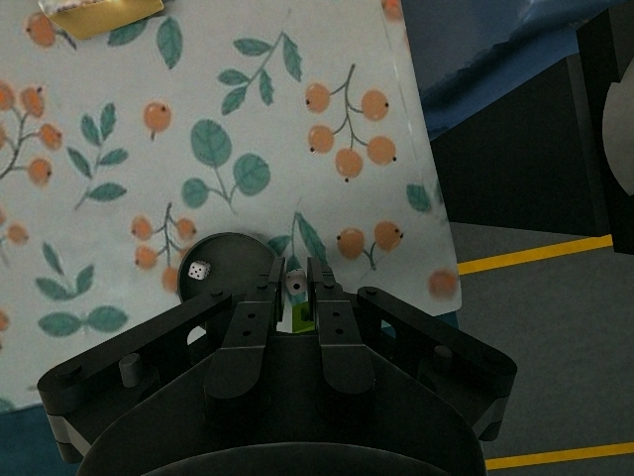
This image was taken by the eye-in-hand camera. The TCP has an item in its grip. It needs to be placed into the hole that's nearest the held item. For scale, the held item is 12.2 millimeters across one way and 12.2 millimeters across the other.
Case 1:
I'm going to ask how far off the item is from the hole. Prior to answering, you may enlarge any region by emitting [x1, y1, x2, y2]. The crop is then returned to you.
[240, 250, 340, 350]
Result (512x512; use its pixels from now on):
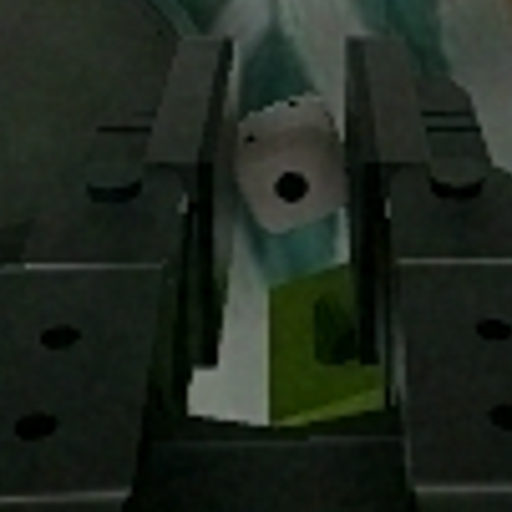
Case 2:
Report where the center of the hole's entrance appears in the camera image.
(365, 315)
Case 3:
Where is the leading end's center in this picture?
(311, 203)
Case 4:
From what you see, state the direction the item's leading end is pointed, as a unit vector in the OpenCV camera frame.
[0.37, 0.88, 0.31]
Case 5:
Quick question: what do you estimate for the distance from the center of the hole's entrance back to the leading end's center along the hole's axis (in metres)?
0.0168
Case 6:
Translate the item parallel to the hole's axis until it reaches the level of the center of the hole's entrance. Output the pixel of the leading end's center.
(358, 304)
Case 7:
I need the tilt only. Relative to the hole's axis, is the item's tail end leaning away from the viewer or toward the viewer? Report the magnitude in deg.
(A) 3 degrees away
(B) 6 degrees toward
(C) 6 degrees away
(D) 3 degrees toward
C
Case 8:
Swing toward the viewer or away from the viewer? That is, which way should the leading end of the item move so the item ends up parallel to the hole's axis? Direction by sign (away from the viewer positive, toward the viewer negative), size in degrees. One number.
6
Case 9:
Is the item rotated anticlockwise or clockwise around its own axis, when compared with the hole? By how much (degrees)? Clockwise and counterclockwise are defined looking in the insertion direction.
0 degrees
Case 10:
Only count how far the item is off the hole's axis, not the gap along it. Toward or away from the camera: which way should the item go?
Toward the camera
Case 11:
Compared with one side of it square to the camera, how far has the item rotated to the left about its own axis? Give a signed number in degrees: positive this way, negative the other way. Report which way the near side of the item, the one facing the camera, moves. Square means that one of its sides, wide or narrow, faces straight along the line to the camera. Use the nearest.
12
